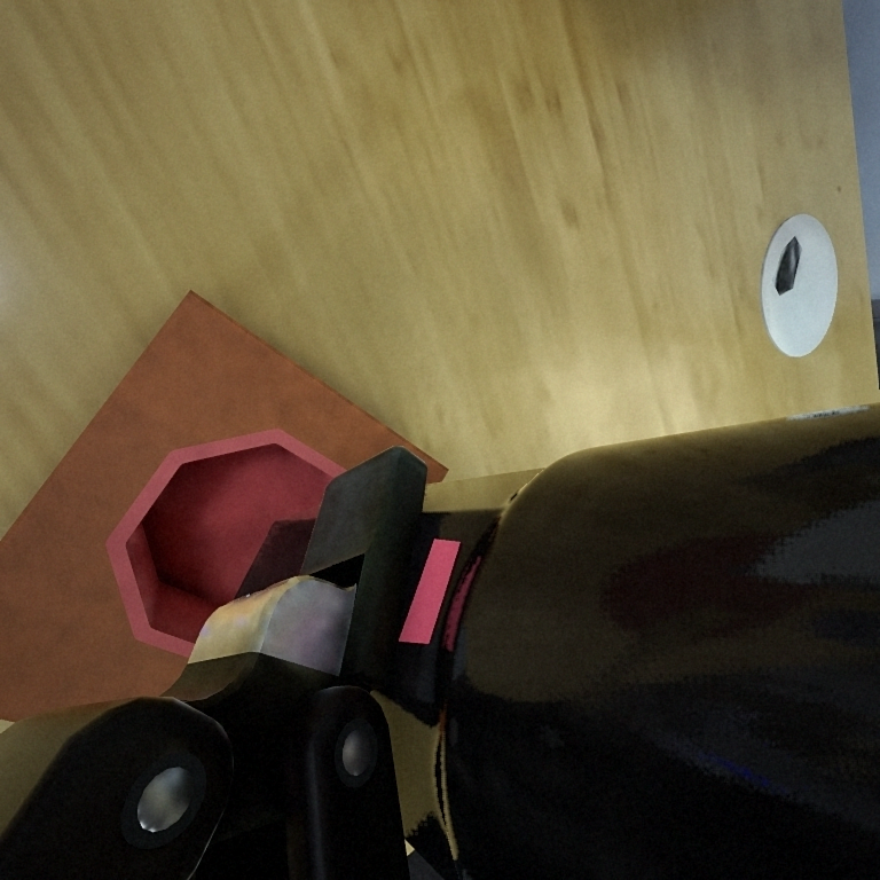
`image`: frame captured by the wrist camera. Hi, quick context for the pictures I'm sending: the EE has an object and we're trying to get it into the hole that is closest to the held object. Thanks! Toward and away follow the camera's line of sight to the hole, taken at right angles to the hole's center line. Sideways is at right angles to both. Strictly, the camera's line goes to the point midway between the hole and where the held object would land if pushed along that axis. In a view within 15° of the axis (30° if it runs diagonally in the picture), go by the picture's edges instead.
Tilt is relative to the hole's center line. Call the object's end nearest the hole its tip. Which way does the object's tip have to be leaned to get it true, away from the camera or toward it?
Toward
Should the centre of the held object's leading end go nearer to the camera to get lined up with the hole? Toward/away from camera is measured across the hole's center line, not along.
yes
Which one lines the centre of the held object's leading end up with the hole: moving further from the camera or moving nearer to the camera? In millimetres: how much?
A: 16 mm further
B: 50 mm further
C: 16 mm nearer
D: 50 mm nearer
C
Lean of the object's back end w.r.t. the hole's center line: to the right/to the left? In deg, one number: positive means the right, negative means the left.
+20
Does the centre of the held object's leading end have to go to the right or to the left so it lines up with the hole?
left
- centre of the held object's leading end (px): (331, 595)
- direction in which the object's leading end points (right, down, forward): [-0.69, 0.08, 0.72]
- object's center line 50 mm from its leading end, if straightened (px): (401, 705)
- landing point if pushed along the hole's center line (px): (318, 574)
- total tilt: 20°
